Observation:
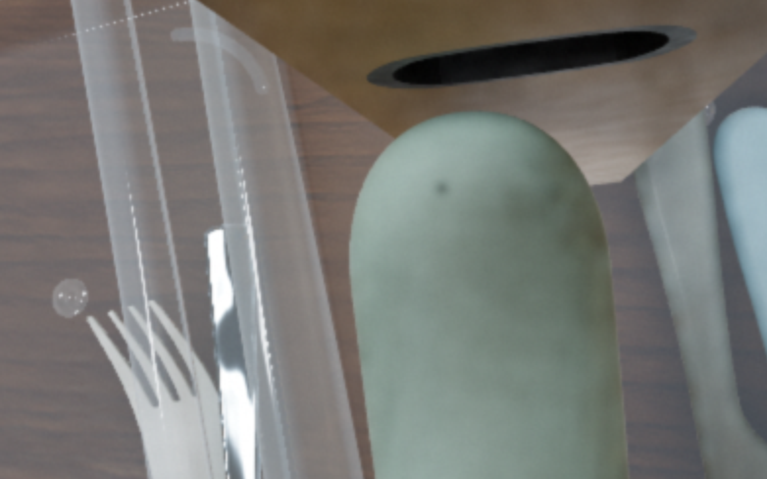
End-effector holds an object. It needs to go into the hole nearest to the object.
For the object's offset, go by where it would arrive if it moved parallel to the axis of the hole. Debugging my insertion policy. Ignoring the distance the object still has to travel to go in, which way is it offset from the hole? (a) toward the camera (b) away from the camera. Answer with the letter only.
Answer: b

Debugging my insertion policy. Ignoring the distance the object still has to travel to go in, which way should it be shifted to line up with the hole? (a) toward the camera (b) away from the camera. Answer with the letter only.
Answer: a

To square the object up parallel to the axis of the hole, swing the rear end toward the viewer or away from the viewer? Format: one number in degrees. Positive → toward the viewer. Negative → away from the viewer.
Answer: 0

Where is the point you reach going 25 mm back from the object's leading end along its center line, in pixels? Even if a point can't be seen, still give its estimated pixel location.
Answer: (491, 405)

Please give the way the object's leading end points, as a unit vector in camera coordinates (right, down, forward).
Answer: [-0.11, -0.98, 0.16]

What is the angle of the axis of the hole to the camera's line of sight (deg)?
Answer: 73 degrees

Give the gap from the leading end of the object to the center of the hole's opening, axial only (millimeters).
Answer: 3.0 mm

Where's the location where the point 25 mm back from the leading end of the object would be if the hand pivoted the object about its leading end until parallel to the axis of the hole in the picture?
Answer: (489, 404)

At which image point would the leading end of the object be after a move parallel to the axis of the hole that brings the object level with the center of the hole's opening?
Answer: (456, 81)
